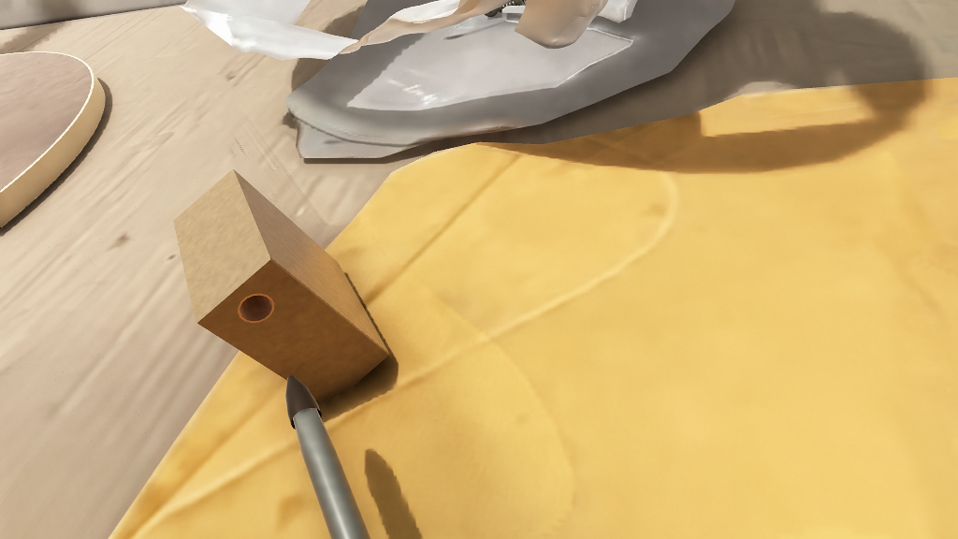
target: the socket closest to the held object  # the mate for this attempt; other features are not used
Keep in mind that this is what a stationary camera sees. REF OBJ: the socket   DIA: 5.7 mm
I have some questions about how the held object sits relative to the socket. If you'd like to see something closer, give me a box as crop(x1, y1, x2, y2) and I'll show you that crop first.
crop(160, 230, 390, 460)
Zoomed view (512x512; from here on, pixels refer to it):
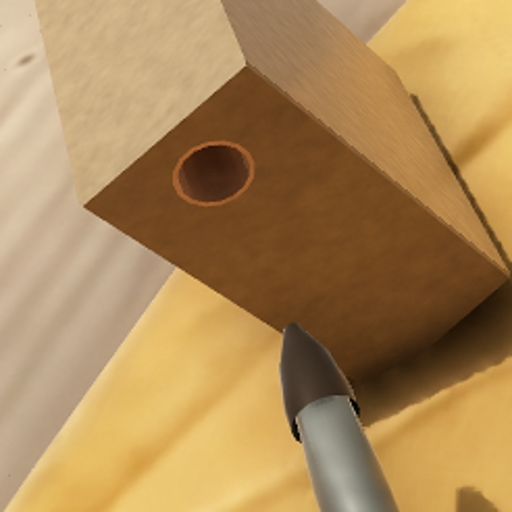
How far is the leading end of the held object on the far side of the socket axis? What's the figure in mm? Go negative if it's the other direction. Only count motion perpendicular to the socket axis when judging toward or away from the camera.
7.1
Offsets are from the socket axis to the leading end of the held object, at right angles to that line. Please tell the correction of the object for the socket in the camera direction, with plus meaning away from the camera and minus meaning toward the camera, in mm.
-7.1 mm
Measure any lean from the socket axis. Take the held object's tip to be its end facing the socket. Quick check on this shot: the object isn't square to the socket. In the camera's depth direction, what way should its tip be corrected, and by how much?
Away from the camera, 2.8°
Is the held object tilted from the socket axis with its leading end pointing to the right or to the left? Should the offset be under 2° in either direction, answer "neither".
neither
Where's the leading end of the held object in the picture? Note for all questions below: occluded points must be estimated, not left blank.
(291, 328)
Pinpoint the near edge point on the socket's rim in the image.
(204, 146)
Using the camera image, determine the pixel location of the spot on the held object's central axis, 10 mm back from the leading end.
(325, 419)
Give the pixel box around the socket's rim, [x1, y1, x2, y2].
[177, 145, 249, 202]
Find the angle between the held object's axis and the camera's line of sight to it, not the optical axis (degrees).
45.8
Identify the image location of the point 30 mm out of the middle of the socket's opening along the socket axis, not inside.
(301, 425)
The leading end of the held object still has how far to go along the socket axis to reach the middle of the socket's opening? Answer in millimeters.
13.2 mm
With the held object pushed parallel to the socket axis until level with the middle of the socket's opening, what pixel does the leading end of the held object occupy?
(255, 230)
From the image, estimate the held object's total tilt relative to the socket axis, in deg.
2.8
